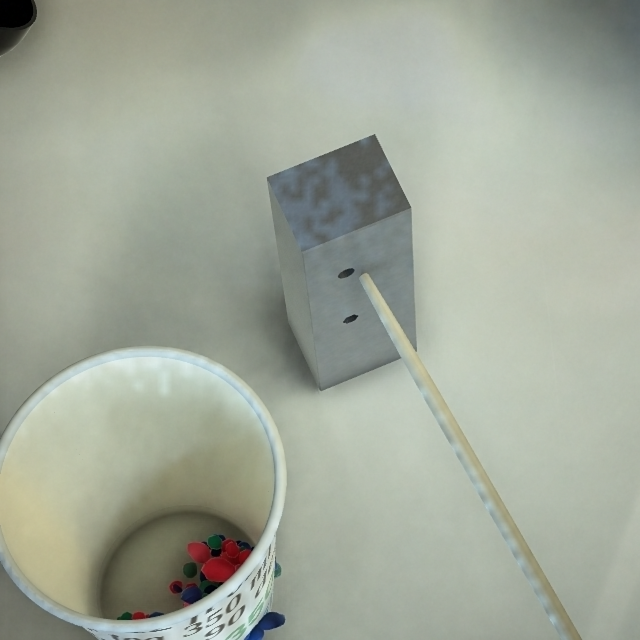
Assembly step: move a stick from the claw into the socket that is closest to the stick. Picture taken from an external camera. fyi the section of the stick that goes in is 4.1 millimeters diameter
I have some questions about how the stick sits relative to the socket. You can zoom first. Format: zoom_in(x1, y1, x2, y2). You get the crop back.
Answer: zoom_in(300, 240, 400, 340)
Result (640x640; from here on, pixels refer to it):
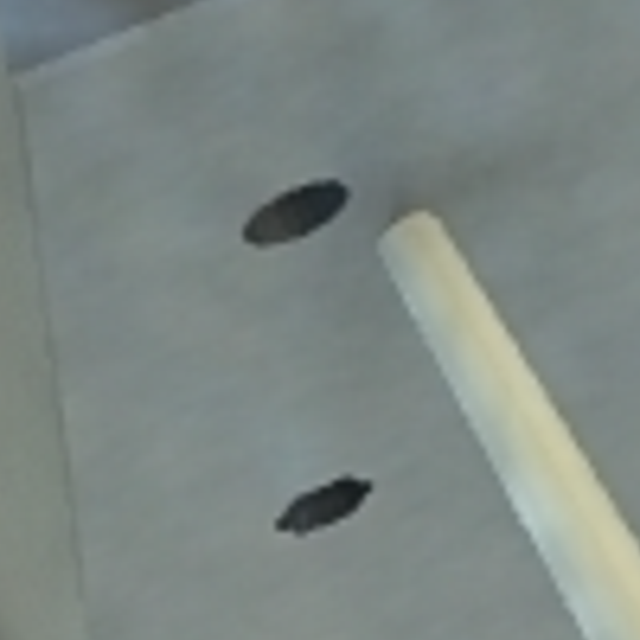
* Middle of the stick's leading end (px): (404, 229)
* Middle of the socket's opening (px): (295, 213)
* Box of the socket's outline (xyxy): [242, 181, 349, 246]
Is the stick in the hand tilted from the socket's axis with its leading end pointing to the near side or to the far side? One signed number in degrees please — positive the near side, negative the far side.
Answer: -5
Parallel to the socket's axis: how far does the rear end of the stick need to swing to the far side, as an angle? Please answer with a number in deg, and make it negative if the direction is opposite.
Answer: 5
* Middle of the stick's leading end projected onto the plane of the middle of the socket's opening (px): (393, 206)
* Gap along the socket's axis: 1.4 mm
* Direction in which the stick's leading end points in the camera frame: [-0.43, -0.77, 0.47]
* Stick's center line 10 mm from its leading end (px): (494, 384)
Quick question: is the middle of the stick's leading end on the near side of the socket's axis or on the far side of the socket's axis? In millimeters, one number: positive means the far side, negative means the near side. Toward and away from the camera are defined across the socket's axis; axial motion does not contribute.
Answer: 4.3
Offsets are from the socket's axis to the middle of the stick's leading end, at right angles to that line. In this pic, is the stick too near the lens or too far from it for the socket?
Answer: Too far
